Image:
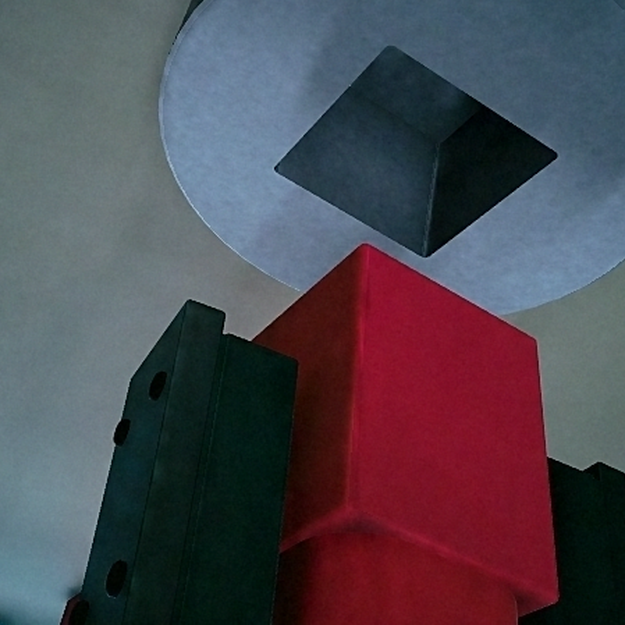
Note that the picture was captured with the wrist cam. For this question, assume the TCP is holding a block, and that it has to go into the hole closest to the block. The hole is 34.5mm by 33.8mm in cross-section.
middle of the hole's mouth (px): (409, 162)
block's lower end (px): (381, 347)
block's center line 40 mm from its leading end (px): (370, 611)
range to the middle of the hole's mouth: 16.6 cm
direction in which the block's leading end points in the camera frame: [0.11, -0.75, 0.66]
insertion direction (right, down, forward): [0.19, -0.77, 0.61]
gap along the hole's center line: 36.4 mm
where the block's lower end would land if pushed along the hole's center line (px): (408, 173)
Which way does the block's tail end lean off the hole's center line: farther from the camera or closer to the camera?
closer
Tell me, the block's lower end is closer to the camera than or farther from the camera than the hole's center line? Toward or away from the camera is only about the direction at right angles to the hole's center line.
farther
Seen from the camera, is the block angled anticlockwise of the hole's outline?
No
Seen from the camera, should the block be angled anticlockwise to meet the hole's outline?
Yes
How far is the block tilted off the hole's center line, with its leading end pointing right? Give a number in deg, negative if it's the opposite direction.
-5
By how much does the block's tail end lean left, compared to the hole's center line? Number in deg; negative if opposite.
-5
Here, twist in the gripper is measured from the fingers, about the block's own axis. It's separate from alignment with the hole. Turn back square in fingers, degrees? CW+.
-7°
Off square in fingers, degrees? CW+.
+7°
